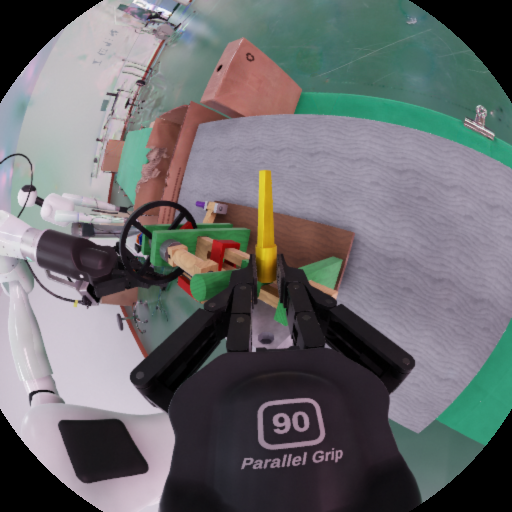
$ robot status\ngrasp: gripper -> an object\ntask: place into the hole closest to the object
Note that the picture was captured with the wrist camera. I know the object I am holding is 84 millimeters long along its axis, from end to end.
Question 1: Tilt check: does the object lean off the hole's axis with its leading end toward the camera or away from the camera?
Toward
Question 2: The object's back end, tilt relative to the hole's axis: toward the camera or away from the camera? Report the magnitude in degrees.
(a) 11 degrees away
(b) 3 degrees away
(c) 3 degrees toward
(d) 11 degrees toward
a
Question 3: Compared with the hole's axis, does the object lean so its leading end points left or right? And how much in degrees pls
0 degrees
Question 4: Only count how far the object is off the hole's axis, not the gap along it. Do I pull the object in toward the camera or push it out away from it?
Push it out away from the camera, 3 mm.
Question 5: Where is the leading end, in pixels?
(266, 278)
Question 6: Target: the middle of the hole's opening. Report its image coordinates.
(266, 337)
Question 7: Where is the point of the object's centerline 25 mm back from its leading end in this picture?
(266, 249)
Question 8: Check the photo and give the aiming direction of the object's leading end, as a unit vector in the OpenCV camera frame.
[0.02, 0.95, 0.32]
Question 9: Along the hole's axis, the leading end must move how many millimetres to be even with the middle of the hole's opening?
81 mm
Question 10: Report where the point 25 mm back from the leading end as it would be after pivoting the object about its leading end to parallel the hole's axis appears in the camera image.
(265, 251)
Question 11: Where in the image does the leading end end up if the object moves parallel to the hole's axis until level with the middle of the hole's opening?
(266, 340)
